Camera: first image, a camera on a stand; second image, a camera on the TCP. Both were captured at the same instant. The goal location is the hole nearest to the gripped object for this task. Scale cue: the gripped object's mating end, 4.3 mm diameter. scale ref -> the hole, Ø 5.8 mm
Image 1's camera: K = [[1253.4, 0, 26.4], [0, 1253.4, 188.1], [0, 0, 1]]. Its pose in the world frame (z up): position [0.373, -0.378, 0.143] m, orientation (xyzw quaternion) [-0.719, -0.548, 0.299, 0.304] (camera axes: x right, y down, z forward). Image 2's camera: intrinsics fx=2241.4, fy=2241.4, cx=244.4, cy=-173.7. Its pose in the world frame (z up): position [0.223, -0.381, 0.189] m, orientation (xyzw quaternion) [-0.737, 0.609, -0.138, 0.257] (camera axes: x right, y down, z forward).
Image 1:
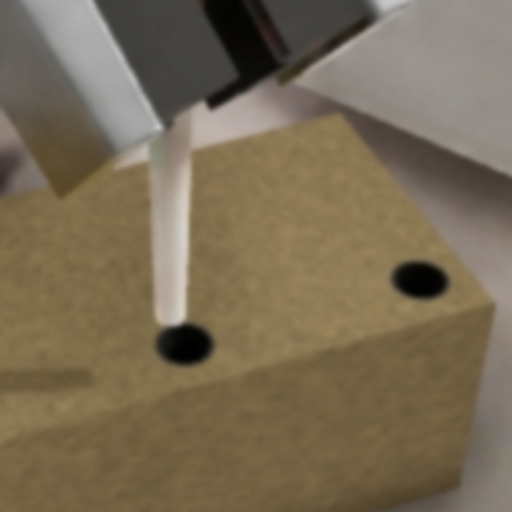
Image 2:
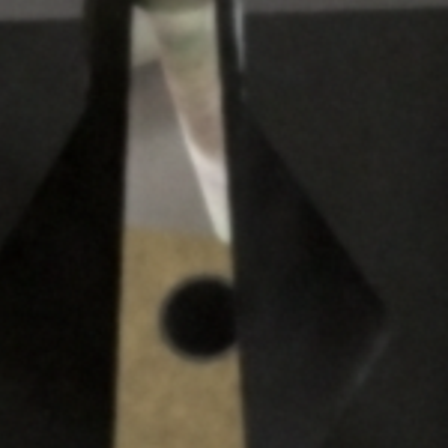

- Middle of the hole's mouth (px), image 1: (184, 344)
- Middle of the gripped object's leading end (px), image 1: (170, 315)
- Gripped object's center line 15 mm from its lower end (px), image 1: (168, 214)
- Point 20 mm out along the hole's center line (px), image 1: (181, 214)
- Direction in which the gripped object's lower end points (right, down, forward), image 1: [0.09, 0.74, 0.66]
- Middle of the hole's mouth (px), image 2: (204, 318)
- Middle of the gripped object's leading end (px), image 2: (238, 224)
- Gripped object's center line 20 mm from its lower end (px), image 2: (205, 85)
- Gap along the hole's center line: 9 mm
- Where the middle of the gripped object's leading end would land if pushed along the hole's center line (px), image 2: (252, 275)
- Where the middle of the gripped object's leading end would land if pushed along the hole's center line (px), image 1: (172, 373)
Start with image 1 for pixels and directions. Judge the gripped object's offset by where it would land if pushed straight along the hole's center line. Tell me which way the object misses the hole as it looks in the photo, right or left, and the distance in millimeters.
Left, 1 millimeter
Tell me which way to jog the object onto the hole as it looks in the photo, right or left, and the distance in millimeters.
Right, 1 millimeter
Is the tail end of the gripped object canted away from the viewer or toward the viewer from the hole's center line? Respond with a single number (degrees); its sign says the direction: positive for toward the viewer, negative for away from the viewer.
+2
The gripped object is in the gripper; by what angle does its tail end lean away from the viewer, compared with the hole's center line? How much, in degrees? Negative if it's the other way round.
-2
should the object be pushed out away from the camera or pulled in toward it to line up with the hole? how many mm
pushed out away from the camera, 4 mm
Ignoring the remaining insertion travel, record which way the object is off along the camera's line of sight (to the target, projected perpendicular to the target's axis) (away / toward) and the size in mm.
Toward, 4 mm
